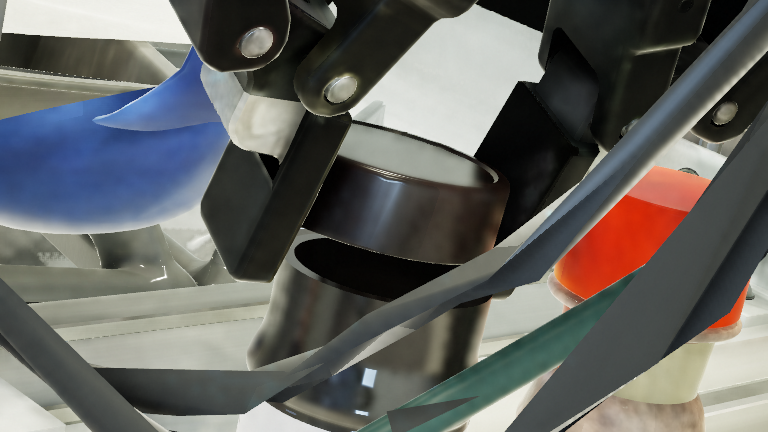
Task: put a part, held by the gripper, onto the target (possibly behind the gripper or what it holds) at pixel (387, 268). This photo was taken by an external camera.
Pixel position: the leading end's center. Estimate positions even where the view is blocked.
(371, 221)
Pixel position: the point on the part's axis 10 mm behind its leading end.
(385, 169)
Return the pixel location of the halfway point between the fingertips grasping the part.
(350, 268)
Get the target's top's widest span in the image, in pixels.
218 px
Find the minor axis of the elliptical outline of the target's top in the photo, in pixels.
62 px
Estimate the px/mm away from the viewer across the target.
1.5
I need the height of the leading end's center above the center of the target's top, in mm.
9.4 mm
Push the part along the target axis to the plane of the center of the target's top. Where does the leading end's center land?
(361, 270)
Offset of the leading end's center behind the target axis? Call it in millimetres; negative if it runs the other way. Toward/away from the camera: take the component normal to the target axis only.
-4.5
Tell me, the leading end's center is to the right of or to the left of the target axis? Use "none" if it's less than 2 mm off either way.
left
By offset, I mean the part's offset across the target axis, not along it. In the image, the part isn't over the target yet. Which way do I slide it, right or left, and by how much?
Right, 4.6 mm
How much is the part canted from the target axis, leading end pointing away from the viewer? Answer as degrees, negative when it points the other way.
-2.4
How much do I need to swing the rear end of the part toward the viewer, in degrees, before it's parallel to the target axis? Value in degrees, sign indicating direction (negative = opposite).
2.4
